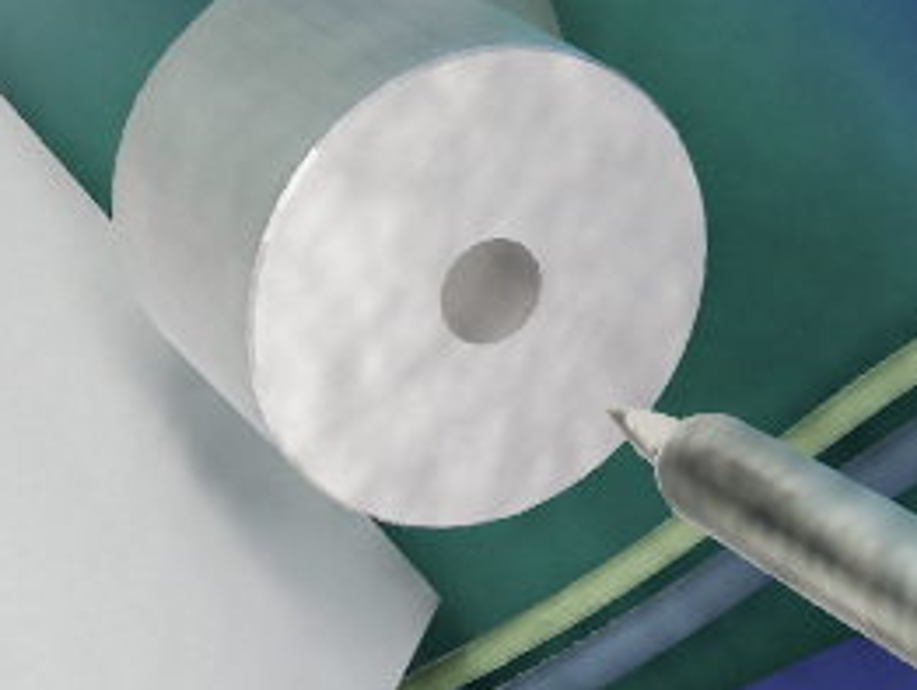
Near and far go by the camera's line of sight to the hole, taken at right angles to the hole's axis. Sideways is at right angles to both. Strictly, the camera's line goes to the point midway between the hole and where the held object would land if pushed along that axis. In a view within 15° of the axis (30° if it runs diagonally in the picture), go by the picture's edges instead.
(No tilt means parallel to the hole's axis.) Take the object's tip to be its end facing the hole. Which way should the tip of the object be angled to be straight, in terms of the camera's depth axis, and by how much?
Toward the camera, 6.7°

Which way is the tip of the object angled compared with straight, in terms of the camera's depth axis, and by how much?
Away from the camera, 6.7°

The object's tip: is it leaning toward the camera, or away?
away

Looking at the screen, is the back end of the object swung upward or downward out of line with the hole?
upward

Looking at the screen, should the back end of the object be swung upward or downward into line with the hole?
downward

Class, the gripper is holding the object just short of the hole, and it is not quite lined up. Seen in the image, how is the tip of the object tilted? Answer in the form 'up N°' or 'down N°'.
down 3.3°

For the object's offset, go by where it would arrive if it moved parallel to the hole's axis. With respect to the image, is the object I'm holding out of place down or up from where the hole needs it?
down

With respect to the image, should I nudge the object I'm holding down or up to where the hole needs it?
up
